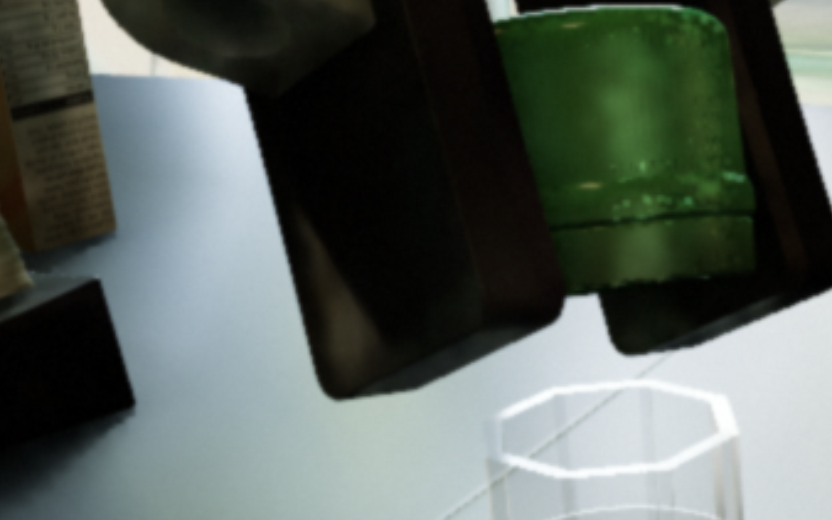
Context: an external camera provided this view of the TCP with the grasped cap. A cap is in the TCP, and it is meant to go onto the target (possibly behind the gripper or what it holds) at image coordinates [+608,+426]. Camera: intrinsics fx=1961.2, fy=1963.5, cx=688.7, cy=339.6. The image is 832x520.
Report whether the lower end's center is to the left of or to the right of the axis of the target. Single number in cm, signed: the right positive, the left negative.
-0.04

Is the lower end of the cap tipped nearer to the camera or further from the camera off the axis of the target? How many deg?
19° nearer

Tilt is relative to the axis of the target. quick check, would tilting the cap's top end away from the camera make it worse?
yes

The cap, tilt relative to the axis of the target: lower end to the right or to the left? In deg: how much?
2° right
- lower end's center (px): [592, 292]
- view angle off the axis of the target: 69°
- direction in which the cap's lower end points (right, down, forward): [0.11, 0.99, 0.01]

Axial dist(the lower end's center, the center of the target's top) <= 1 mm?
no
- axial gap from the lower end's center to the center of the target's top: 1.10 cm
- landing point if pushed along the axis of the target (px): [602, 426]
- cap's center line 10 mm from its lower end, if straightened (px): [582, 164]
